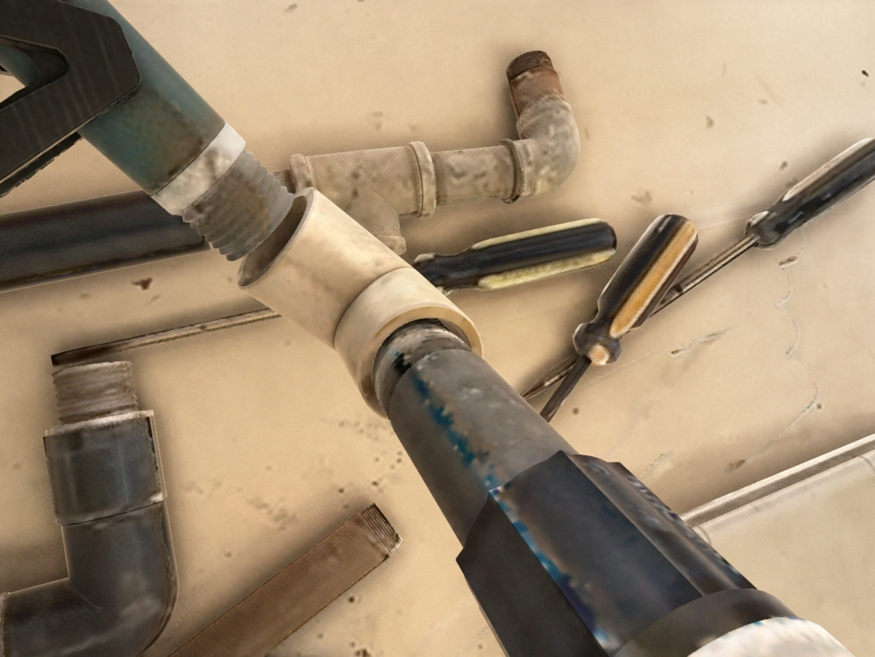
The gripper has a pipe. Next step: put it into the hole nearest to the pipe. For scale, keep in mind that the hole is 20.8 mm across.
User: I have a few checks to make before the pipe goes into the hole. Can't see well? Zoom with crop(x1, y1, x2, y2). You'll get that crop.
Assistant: crop(80, 20, 400, 340)
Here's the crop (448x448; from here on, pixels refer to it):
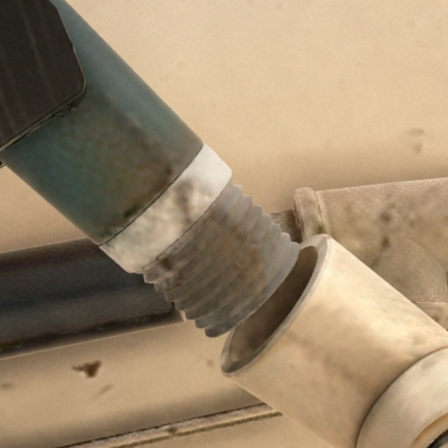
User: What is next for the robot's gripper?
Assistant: Swing the pipe's tail end 8 degrees down in the image, pivoting on its leading end. Then push it straight in.
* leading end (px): (253, 290)
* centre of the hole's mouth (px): (272, 302)
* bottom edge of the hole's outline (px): (231, 357)
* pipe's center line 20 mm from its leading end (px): (150, 192)
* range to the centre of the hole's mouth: 14.5 cm
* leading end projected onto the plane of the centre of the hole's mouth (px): (271, 303)
